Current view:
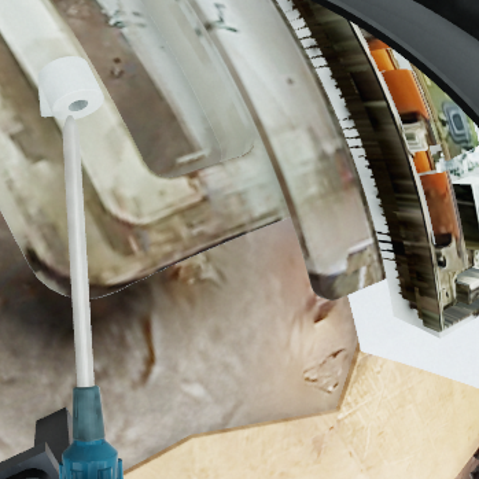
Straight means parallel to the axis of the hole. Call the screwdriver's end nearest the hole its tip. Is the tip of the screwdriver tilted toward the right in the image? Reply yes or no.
yes
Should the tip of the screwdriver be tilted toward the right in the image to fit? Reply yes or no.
no
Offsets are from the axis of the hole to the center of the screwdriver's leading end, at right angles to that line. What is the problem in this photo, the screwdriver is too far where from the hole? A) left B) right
A
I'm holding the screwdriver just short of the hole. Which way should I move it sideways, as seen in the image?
Right.
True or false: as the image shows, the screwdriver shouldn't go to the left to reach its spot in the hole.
True
